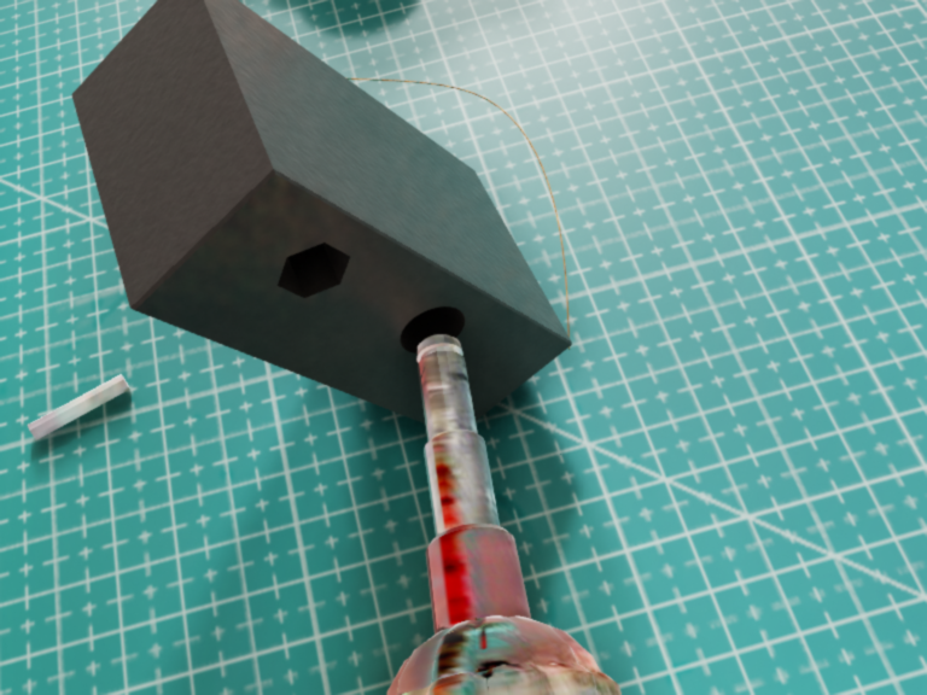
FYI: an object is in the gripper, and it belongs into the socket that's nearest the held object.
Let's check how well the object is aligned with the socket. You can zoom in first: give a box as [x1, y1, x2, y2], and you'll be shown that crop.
[330, 270, 590, 530]
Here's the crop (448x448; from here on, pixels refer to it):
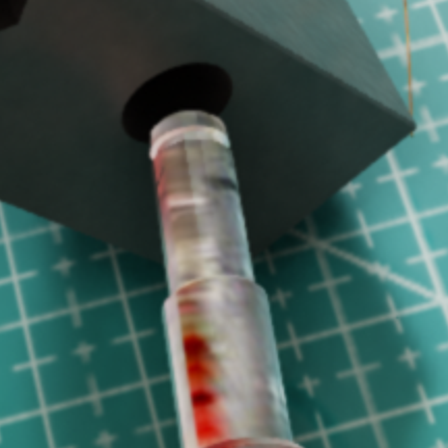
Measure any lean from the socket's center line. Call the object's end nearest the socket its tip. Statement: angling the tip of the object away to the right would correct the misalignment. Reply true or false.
false
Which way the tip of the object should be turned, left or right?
It should be turned to the left.
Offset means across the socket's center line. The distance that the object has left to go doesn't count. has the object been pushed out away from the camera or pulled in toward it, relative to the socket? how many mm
pushed out away from the camera, 1.9 mm
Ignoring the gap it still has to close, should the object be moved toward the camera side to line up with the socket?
Yes
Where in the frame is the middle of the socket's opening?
(177, 104)
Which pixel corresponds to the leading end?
(186, 128)
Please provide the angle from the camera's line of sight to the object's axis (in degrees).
55
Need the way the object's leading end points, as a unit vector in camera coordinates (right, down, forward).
[-0.14, -0.81, 0.57]
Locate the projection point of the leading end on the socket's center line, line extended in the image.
(183, 115)
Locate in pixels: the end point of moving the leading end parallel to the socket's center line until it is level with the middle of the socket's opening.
(181, 116)
